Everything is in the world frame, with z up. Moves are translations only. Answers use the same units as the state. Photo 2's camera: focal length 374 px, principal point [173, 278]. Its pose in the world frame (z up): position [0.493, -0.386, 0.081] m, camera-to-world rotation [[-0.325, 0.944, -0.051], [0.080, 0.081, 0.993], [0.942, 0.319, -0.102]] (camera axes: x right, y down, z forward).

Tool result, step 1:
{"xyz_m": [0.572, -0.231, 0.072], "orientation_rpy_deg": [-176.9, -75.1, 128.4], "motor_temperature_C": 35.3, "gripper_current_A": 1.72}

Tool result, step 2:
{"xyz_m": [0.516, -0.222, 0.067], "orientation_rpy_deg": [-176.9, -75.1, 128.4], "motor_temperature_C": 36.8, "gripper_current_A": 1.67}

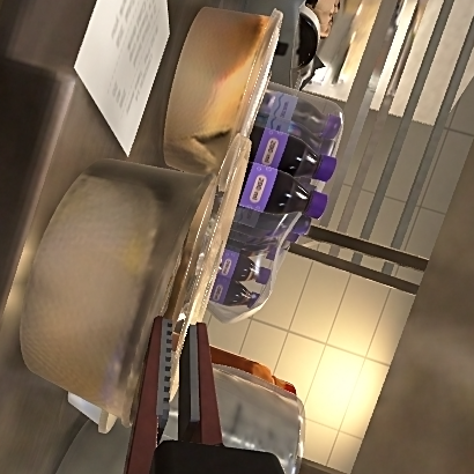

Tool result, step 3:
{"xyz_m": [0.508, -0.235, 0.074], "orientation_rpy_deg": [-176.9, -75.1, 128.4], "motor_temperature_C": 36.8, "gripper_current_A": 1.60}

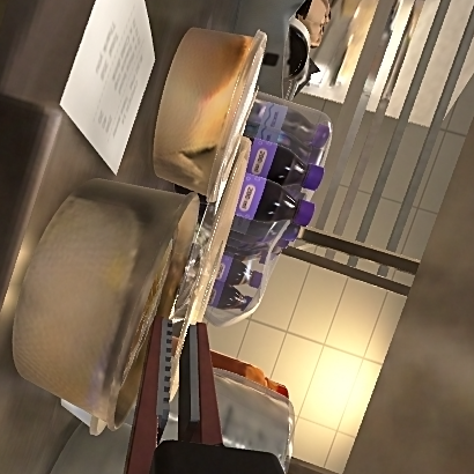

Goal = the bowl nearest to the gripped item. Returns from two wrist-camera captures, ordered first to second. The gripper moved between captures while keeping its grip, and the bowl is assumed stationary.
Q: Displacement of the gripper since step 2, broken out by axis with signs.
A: [-0.008, -0.013, 0.007]
